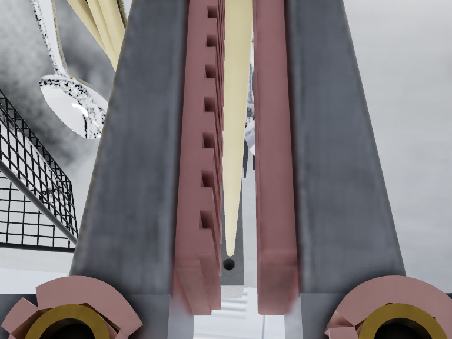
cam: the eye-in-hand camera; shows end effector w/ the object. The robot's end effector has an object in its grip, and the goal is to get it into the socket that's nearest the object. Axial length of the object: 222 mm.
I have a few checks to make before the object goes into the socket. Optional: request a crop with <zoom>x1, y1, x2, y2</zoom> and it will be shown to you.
<zoom>170, 220, 270, 320</zoom>
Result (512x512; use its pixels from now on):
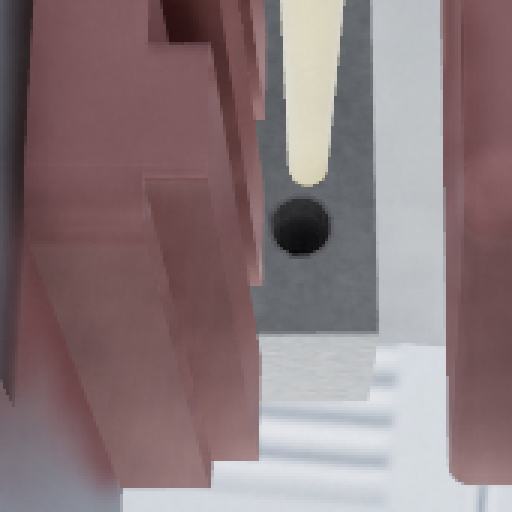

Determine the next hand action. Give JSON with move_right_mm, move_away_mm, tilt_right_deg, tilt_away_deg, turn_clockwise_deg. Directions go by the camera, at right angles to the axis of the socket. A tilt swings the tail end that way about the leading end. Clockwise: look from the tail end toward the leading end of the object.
{"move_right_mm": -0.4, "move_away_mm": -2.4, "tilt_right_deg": 0, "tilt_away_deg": 4, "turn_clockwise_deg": 0}
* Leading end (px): [307, 168]
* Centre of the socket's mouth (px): [301, 226]
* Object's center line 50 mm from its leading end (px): [310, 35]
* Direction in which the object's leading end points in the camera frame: [0.00, 0.37, 0.93]
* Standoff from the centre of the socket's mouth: 13.1 mm
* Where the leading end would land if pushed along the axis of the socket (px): [305, 204]
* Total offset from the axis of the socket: 2.4 mm
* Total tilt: 4 degrees
